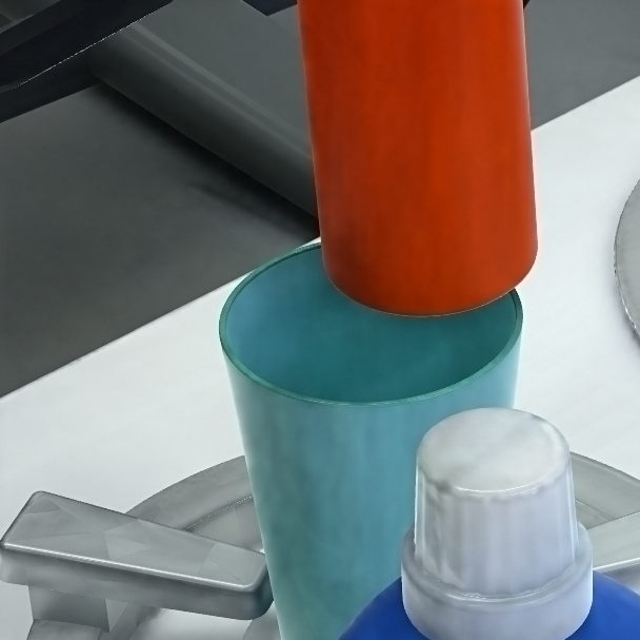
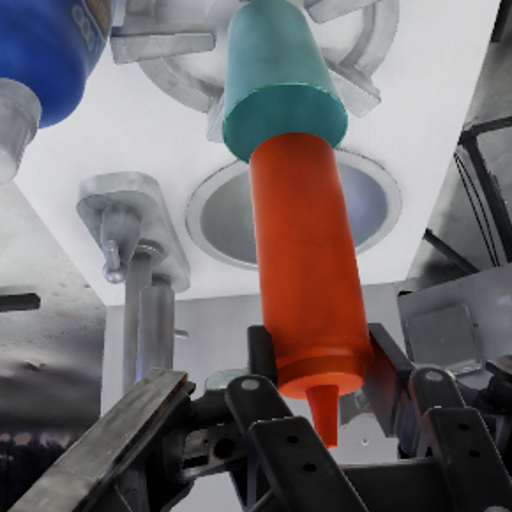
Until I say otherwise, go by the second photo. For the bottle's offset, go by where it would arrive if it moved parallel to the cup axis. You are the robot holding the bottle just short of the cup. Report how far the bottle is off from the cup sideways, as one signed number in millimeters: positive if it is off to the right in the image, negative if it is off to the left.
+0.7 mm
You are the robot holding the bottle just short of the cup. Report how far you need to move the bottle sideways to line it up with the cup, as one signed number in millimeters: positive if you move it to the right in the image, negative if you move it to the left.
-0.7 mm
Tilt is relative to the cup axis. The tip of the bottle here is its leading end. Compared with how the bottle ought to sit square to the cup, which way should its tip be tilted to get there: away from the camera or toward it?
Toward it
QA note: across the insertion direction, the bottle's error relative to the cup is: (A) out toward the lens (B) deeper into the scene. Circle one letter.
B
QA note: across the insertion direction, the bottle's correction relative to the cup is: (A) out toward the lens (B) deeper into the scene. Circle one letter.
A
